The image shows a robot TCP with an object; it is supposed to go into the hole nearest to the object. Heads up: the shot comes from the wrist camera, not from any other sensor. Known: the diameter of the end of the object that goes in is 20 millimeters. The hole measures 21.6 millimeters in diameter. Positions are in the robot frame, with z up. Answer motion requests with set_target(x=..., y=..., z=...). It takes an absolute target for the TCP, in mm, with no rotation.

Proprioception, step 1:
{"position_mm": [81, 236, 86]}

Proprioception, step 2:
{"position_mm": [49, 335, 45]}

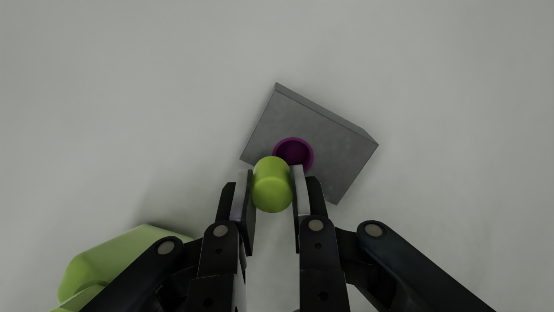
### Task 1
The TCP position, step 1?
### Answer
[81, 236, 86]
